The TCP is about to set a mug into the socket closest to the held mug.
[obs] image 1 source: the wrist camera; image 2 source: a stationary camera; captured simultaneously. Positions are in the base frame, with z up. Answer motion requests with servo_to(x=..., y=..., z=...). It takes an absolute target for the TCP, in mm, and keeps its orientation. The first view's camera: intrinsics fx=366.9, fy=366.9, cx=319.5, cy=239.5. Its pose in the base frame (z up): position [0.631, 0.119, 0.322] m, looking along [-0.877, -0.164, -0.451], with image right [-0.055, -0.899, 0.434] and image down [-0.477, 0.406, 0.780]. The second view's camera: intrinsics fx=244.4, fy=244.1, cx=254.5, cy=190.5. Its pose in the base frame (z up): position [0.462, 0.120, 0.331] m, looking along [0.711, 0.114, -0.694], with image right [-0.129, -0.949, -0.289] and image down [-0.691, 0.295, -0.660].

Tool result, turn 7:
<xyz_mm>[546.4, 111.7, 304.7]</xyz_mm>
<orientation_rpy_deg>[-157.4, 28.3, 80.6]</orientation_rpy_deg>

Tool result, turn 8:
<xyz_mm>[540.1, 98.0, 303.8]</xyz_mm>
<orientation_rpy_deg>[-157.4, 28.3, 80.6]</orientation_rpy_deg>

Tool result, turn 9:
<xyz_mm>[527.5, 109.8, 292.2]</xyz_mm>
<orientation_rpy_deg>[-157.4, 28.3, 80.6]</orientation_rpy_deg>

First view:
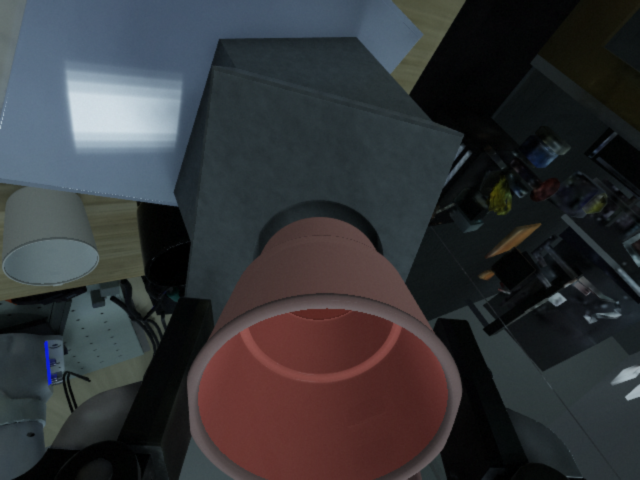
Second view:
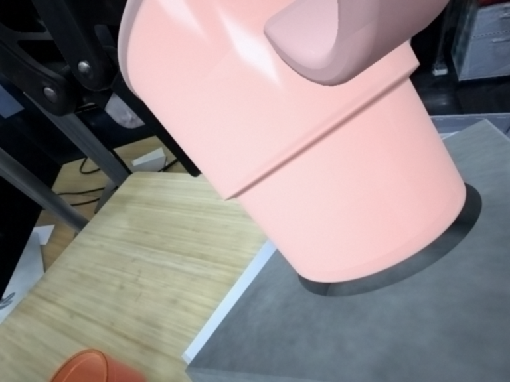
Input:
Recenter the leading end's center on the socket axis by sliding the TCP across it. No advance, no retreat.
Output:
servo_to(x=529.6, y=109.3, z=290.6)
